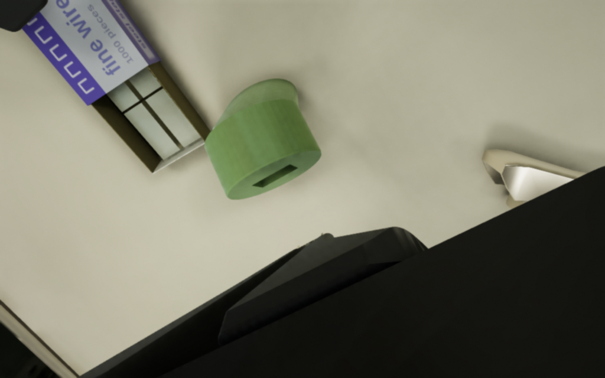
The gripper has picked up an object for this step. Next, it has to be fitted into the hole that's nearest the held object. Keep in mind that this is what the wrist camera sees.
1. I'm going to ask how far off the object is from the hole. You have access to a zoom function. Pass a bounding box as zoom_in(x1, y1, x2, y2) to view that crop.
zoom_in(190, 140, 340, 290)
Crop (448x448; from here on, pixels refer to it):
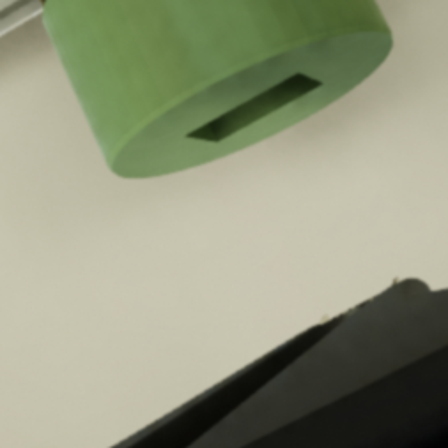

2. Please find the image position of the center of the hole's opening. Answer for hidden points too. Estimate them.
(255, 109)

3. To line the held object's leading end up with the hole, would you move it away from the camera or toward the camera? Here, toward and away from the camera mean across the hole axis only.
away

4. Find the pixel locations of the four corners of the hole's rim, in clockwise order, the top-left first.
(183, 136), (298, 72), (324, 83), (217, 142)

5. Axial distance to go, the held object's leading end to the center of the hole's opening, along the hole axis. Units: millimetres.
23.8 mm

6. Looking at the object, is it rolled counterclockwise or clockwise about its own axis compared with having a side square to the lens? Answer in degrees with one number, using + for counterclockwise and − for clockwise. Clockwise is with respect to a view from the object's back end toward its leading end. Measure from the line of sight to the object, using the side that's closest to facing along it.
+12.6

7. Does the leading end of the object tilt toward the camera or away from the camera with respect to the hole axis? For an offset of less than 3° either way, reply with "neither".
toward

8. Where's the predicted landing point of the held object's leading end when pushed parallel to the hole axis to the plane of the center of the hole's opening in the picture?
(259, 97)

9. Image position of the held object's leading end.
(357, 301)

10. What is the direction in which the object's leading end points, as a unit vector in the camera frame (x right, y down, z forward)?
[-0.48, -0.87, -0.02]
